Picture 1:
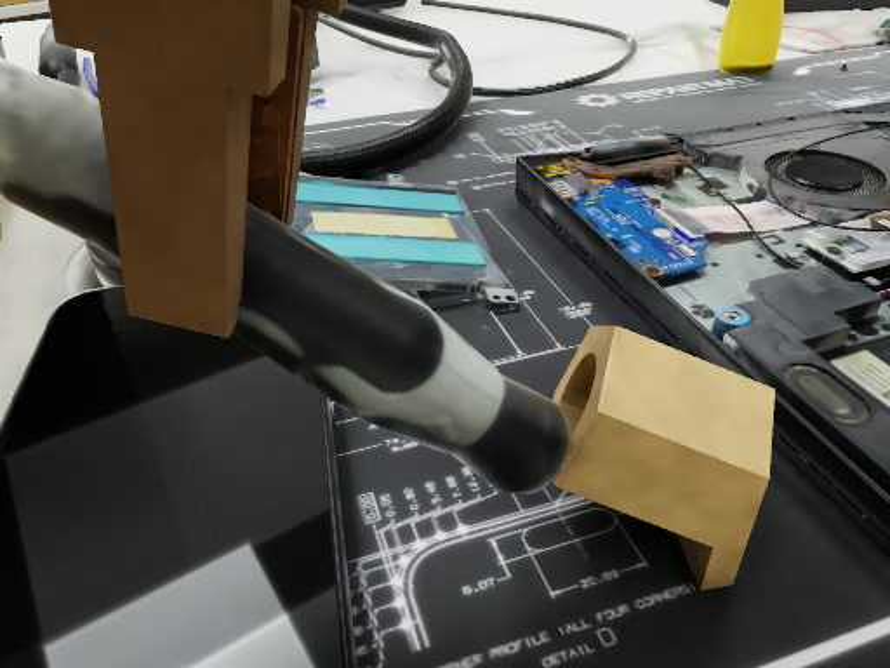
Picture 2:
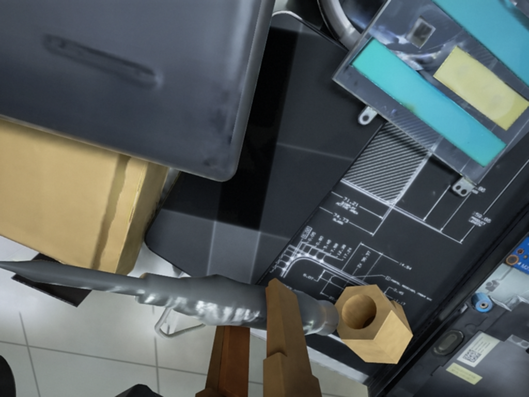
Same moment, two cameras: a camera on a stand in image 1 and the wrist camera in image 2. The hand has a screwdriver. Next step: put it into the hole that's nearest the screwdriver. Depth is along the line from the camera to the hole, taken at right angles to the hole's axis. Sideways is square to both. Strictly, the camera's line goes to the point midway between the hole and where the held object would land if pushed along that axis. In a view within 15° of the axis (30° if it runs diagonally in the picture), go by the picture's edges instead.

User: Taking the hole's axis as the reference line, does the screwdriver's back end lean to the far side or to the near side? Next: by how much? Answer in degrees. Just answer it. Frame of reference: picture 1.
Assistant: 18° to the near side

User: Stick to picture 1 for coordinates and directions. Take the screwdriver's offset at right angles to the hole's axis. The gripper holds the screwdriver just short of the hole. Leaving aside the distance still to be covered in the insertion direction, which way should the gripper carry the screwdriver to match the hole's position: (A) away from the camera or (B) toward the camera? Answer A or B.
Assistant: A

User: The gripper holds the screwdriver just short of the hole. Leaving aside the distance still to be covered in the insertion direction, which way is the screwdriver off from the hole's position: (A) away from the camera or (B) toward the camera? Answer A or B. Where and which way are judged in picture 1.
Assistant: B
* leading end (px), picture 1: x=541, y=455
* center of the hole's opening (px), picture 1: x=573, y=400
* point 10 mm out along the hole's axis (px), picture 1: x=527, y=381
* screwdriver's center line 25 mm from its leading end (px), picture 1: x=431, y=386
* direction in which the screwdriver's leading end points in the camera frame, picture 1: [0.79, 0.52, 0.33]
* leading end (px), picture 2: x=327, y=318
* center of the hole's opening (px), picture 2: x=358, y=311
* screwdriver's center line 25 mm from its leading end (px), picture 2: x=304, y=314
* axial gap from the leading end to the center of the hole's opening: 5.1 mm
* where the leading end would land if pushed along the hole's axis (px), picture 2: x=331, y=322
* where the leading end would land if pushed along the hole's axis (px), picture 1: x=567, y=465
